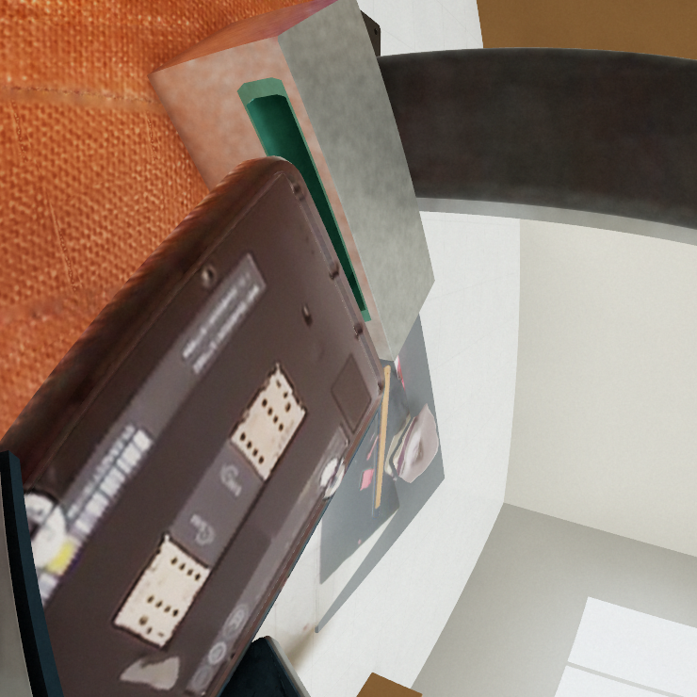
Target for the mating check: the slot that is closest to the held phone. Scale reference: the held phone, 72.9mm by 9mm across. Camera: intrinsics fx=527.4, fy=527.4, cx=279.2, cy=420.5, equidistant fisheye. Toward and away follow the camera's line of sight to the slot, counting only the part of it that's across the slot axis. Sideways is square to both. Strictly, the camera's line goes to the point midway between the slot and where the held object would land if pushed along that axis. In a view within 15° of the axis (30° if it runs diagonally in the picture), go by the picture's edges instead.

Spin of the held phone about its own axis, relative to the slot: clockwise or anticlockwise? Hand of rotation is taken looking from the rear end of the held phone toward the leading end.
anticlockwise
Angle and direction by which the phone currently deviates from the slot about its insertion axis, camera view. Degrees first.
2° counterclockwise
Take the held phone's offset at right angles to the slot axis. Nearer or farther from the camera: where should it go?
farther
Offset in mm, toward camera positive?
19 mm
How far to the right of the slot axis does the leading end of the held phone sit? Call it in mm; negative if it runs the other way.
+14
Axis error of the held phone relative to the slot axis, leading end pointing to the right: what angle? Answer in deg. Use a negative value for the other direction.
0
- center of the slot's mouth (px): [313, 215]
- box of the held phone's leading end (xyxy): [266, 156, 386, 375]
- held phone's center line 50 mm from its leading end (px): [216, 465]
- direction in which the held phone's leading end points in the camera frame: [0.48, -0.79, 0.38]
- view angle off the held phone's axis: 52 degrees
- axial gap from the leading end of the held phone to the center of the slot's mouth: 31 mm
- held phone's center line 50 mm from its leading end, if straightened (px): [215, 465]
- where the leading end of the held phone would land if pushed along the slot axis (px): [384, 206]
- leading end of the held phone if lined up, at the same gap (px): [258, 284]
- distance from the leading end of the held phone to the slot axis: 24 mm
